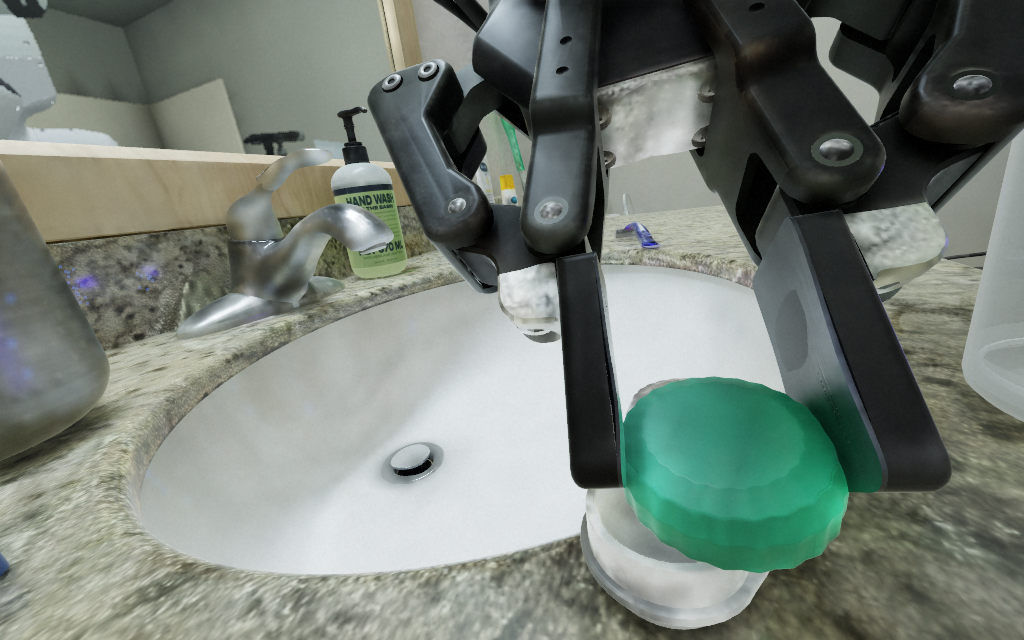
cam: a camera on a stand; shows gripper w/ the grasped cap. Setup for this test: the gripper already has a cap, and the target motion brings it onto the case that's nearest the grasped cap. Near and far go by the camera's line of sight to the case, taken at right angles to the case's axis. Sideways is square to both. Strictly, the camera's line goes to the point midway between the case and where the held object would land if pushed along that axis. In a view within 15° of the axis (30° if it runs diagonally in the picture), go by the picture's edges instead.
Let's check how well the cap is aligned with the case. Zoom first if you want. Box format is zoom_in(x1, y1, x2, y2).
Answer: zoom_in(430, 50, 1020, 640)
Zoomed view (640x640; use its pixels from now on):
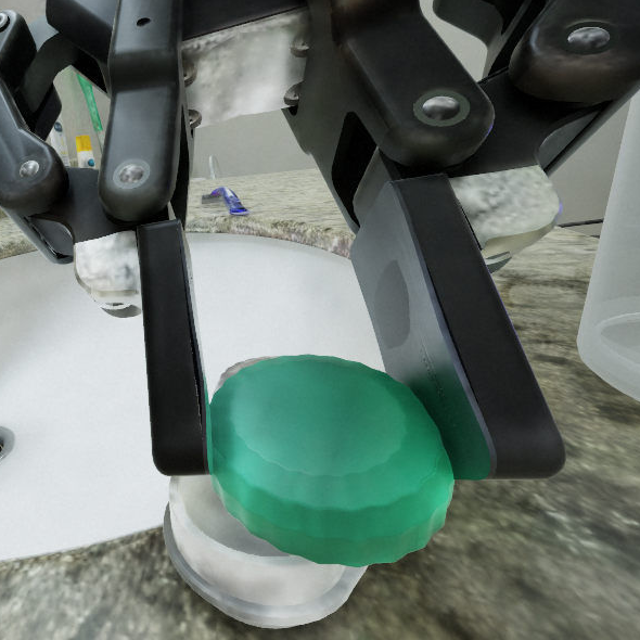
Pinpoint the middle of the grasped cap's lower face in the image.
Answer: [313, 459]
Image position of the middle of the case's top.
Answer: [252, 490]
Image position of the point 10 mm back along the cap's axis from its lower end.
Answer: [310, 411]
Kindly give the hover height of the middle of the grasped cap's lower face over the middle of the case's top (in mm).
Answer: 6.9
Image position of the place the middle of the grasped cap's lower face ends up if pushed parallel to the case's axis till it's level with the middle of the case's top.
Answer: [312, 496]
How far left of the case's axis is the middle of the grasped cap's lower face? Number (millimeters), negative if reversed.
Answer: -8.7
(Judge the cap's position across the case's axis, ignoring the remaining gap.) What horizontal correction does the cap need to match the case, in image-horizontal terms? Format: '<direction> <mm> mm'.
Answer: left 8.7 mm
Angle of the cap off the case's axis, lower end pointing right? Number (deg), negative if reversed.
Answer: 4
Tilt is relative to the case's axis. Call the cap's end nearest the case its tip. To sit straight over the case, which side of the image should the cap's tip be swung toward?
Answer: Left
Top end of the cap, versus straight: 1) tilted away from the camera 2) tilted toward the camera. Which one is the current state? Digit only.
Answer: 2
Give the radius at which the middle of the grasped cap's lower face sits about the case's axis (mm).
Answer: 8.8
